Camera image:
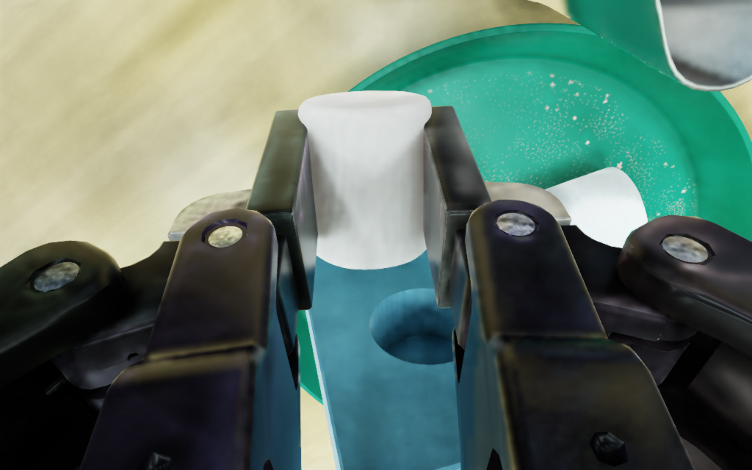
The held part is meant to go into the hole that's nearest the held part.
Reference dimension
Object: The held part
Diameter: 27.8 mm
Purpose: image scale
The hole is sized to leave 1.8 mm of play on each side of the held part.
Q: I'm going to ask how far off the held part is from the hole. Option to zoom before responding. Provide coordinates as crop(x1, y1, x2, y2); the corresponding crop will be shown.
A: crop(170, 10, 630, 470)
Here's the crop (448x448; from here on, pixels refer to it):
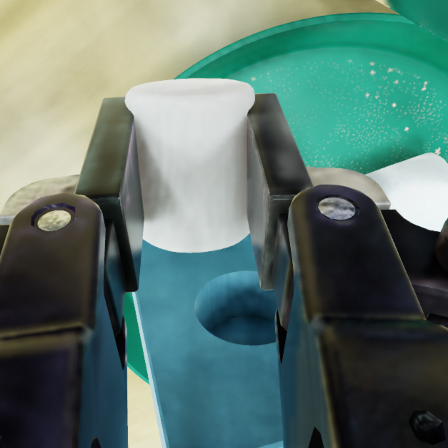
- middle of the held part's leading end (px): (195, 227)
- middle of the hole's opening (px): (249, 304)
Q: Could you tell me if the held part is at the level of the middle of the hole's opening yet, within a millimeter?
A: no
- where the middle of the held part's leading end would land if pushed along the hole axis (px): (200, 325)
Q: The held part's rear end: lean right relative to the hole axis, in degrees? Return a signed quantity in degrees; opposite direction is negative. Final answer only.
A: 0
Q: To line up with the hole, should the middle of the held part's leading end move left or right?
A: right
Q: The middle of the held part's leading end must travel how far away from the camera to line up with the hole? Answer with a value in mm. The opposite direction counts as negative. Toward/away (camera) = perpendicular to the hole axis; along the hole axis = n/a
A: +8.5
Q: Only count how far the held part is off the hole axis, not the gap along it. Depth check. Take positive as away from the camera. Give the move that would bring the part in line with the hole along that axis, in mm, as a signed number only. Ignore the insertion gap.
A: +8.5
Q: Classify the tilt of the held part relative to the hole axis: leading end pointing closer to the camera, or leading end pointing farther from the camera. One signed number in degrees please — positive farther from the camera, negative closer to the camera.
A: -5
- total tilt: 5°
